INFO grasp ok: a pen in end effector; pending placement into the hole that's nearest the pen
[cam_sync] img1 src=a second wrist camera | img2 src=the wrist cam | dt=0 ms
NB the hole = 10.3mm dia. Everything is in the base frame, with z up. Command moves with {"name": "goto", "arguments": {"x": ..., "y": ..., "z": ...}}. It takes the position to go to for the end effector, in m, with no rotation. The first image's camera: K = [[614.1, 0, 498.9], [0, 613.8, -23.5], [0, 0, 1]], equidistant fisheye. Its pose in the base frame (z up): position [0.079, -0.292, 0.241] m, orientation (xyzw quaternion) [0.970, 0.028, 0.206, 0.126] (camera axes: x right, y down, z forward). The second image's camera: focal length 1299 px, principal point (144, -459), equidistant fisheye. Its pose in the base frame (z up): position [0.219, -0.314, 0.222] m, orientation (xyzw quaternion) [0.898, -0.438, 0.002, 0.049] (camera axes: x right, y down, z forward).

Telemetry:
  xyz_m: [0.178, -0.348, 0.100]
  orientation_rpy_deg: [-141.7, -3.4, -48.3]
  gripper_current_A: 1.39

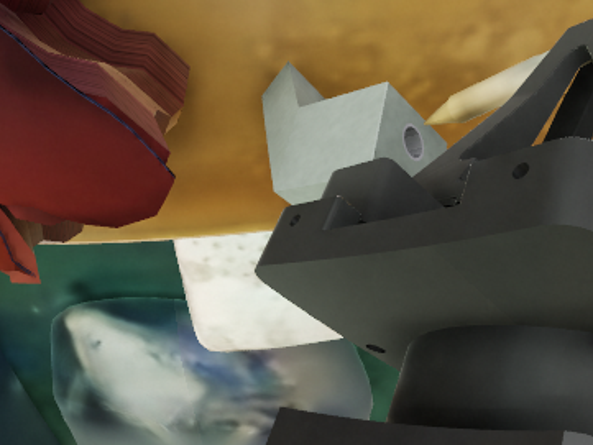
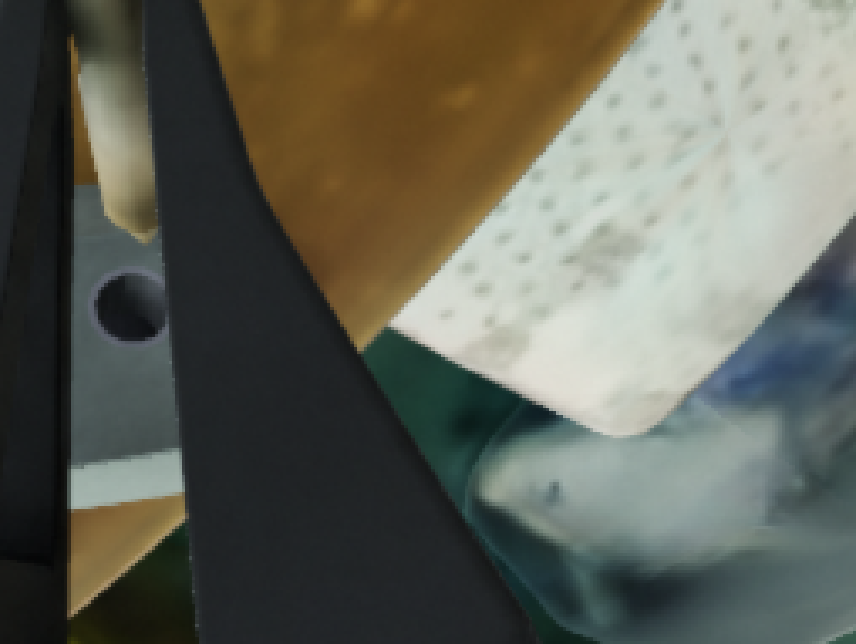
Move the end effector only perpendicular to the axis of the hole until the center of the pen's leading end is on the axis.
{"name": "goto", "arguments": {"x": 0.172, "y": -0.350, "z": 0.108}}
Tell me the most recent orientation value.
[-141.7, -3.4, -48.3]
